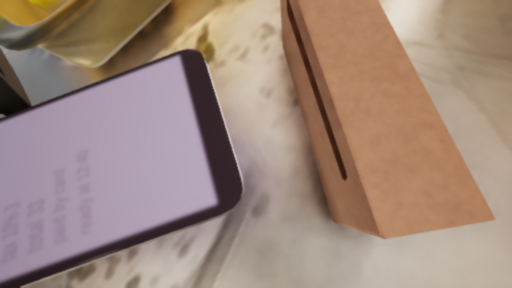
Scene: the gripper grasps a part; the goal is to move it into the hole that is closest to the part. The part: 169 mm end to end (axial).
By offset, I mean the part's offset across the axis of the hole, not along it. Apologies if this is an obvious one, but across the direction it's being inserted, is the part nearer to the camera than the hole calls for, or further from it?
further
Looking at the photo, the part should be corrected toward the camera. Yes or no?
Yes
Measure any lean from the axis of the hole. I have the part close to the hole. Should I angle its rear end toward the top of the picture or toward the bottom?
Top
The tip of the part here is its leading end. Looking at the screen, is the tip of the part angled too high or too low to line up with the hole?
Too high
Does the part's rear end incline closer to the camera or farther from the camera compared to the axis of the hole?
Closer
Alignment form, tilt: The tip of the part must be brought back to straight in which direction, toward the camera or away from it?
The tip must be brought back 6° toward the camera.
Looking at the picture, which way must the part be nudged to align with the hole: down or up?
Up
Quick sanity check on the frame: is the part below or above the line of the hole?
Below
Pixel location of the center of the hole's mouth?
[310, 77]
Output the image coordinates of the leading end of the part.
[222, 114]
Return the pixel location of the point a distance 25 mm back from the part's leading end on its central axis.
[164, 135]
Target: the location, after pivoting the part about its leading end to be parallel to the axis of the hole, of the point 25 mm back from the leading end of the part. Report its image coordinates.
[164, 128]
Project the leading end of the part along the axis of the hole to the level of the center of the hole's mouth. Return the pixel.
[311, 92]
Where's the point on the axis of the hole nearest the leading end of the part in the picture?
[217, 101]
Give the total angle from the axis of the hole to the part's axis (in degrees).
8
